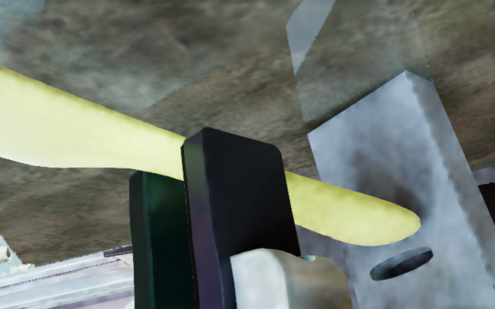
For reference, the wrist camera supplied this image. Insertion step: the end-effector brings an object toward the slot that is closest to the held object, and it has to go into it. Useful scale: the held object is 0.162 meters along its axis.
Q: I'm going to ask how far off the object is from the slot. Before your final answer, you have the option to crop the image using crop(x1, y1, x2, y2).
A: crop(245, 59, 495, 309)
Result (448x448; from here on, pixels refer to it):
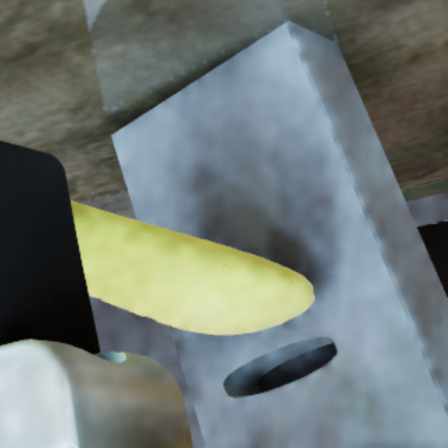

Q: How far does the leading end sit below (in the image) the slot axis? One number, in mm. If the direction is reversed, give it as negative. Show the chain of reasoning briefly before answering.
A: Leading end at (284, 316), slot at (277, 368)
Gap along the axis ≈ 2.1 mm
Pushed straight in, it lands at (291, 316)
Its miss has a component of 51.9 px up in the image
Scale that way ≈ 5.86 px/mm
Offset = 51.9 / 5.86 = 8.9 mm
Answer: -8.9

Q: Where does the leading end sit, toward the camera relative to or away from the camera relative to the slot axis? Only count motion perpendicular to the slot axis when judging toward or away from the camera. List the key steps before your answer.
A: Leading end at (284, 316), slot at (277, 368)
Gap along the axis ≈ 2.1 mm
Pushed straight in, it lands at (291, 316)
Its miss has a component of 13.1 px toward the camera
Scale that way ≈ 5.2 px/mm
Offset = 13.1 / 5.2 = 2.5 mm
Answer: toward

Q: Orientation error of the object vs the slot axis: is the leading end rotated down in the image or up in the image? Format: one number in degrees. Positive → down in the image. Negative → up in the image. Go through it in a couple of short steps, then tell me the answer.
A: Leading end at (284, 316)
30 mm back along its center line: (177, 282)
If it were straight, that would be at (179, 307)
The difference has a component of 25.0 px up in the image
At about 6.64 px/mm, that's 25.0 / 6.64 = 3.8 mm
Its rear end leans asin(3.8 / 30) = 7° that way, so its leading end points down in the image
Answer: +7

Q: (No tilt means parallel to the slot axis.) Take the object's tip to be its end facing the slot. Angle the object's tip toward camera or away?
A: away
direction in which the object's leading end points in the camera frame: [0.72, 0.26, 0.64]
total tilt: 7°
